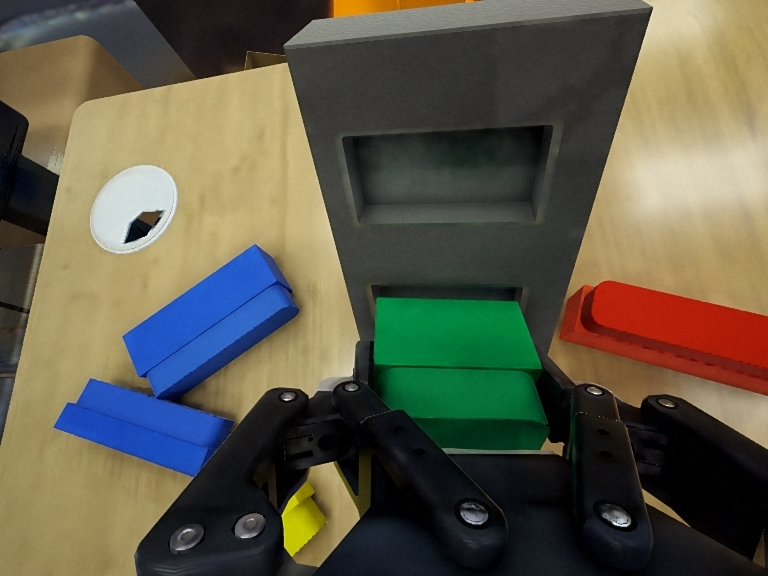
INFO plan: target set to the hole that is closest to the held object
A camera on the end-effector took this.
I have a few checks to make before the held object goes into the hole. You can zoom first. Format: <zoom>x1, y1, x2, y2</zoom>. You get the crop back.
<zoom>290, 210, 570, 490</zoom>
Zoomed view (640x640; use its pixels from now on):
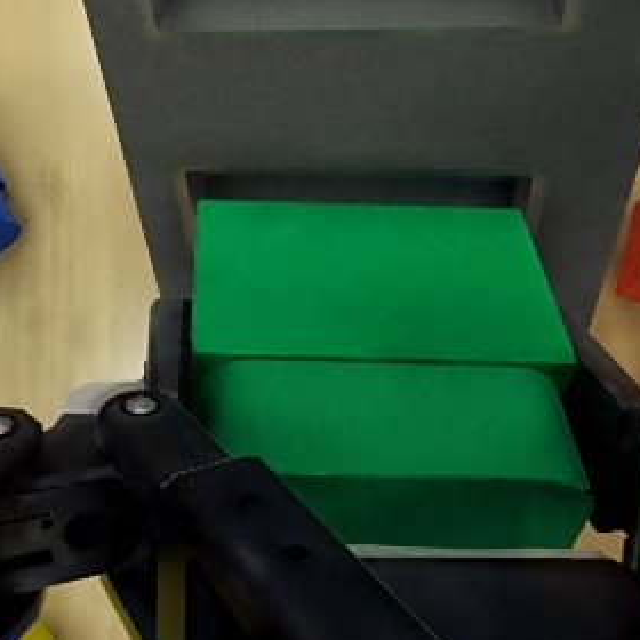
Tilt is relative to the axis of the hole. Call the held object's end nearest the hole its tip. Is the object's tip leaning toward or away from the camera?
It's leaning away from the camera.
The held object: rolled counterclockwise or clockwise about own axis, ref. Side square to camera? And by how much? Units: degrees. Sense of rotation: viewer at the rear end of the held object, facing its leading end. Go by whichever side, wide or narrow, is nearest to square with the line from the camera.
Clockwise, 13°
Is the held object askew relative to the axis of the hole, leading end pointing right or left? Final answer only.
Left
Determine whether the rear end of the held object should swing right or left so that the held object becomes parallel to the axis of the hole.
Left
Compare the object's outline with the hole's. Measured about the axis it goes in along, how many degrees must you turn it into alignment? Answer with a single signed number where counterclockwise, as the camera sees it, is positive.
+8 degrees
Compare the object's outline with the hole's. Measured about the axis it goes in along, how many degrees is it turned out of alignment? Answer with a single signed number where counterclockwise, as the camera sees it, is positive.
-8 degrees
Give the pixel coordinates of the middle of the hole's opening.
(353, 233)
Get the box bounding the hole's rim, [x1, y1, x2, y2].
[184, 170, 533, 292]
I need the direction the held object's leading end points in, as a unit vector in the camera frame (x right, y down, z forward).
[0.02, -0.63, 0.77]
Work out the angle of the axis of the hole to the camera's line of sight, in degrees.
49°
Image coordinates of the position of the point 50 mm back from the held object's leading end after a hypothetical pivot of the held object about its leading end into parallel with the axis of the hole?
(339, 494)
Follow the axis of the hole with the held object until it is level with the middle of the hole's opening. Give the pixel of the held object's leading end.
(351, 234)
